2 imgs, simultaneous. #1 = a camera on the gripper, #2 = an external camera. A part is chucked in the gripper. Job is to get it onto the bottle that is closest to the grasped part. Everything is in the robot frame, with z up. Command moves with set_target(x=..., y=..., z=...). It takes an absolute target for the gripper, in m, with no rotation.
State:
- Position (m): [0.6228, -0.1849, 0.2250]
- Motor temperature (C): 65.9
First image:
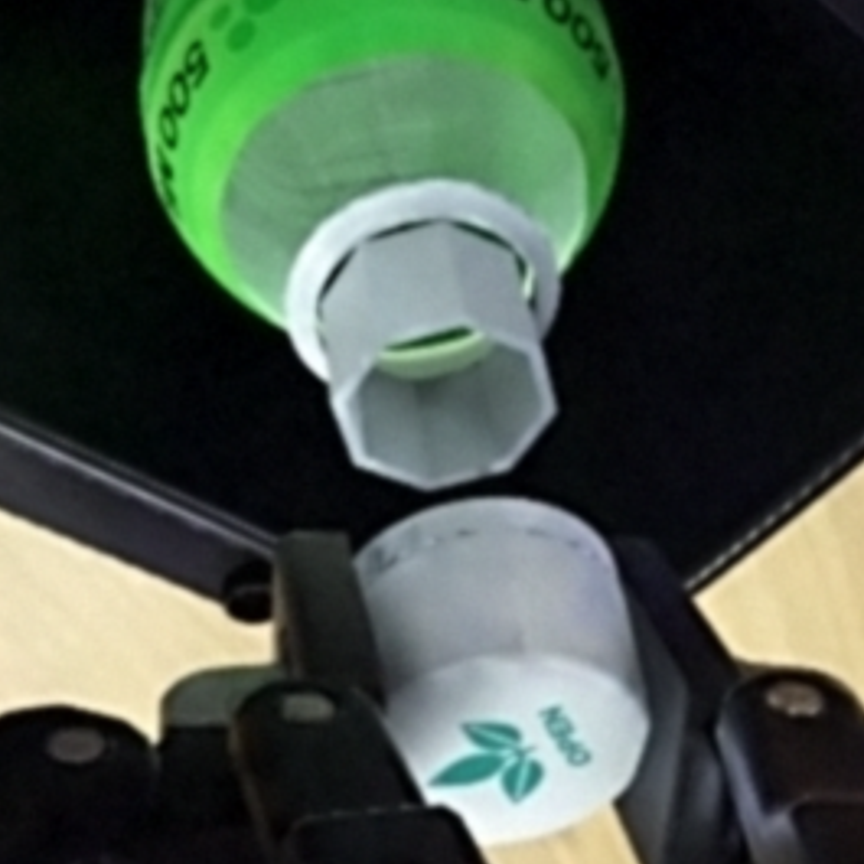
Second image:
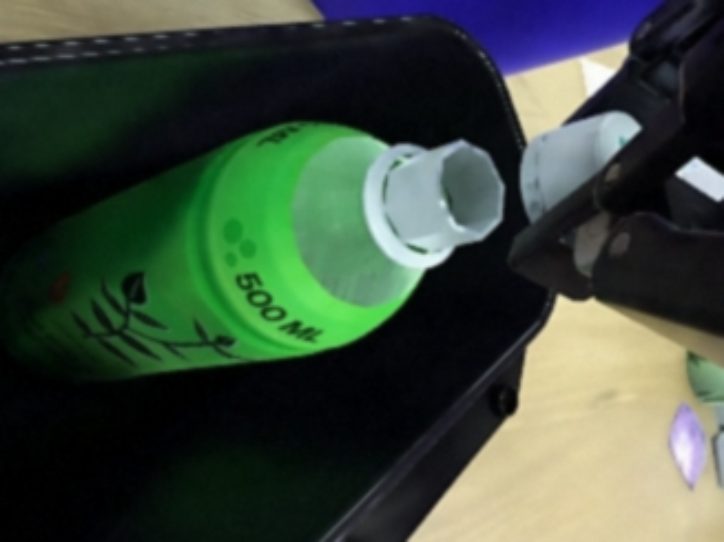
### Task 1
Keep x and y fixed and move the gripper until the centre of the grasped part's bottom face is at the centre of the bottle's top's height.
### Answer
set_target(x=0.6228, y=-0.1849, z=0.2069)

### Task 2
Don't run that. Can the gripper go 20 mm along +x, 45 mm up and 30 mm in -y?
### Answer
set_target(x=0.6428, y=-0.2149, z=0.2700)
